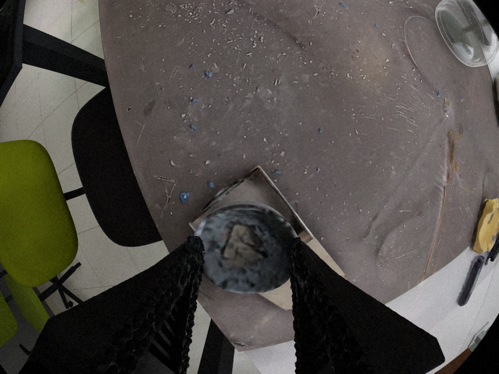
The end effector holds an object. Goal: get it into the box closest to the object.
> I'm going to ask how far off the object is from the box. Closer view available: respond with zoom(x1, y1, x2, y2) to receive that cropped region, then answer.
zoom(120, 110, 360, 350)
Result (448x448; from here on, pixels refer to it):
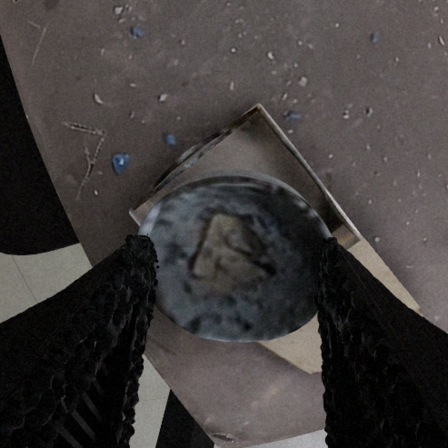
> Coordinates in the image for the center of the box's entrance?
(246, 229)
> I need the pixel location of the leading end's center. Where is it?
(235, 248)
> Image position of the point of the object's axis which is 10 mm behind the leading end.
(233, 266)
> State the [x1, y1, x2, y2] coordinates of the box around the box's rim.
[130, 110, 361, 324]
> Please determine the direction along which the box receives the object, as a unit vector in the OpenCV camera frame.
[0.03, -0.19, 0.98]
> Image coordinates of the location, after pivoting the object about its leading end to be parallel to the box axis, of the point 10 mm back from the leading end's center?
(233, 265)
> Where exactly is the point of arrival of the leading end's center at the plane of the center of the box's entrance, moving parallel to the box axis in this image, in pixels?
(236, 236)
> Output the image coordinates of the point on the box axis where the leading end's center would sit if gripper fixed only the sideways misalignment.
(246, 241)
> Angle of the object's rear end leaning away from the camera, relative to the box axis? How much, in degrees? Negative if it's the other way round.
1
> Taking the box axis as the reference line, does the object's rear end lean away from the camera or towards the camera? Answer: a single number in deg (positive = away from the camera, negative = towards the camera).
1
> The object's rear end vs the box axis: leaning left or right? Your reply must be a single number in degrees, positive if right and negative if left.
1
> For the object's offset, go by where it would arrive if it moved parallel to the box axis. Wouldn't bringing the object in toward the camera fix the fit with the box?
Yes
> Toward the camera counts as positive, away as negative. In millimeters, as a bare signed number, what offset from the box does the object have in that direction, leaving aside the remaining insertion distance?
-2.6
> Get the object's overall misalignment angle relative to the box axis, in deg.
1°
